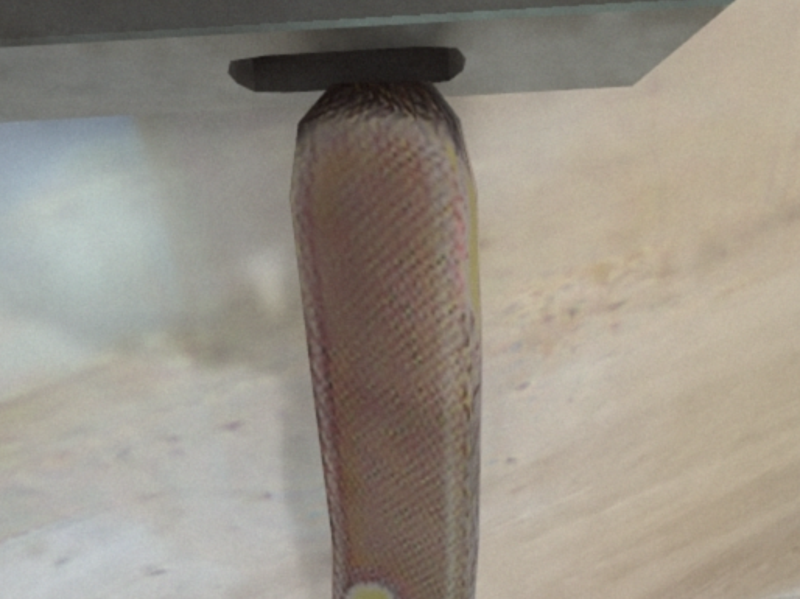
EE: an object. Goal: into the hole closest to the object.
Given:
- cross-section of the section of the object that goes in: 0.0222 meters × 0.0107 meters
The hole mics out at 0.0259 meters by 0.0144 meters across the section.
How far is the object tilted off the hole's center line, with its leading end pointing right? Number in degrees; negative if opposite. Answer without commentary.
+1
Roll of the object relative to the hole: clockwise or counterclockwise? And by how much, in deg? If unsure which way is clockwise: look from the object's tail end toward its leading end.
counterclockwise, 12°
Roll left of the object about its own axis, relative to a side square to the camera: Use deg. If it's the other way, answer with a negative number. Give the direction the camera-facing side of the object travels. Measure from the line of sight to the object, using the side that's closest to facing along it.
+13
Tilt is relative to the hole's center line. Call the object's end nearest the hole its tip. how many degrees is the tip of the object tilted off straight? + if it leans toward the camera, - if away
+14°
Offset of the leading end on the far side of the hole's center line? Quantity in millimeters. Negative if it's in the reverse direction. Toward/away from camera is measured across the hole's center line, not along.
-2
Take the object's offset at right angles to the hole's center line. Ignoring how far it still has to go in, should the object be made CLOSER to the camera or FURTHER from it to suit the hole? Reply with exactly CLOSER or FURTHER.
FURTHER
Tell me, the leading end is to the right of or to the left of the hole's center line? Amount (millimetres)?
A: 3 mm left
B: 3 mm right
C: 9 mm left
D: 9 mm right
B
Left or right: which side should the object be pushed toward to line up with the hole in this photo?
left
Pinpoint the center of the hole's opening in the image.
(348, 71)
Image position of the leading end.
(379, 82)
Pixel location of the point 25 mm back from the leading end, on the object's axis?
(387, 306)
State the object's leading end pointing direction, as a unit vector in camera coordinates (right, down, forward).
[-0.02, -0.90, -0.43]
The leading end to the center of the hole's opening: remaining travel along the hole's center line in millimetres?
2 mm
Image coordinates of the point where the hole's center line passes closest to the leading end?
(349, 89)
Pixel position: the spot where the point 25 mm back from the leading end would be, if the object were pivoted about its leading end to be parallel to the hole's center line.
(393, 314)
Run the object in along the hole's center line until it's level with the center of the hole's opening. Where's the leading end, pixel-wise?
(378, 63)
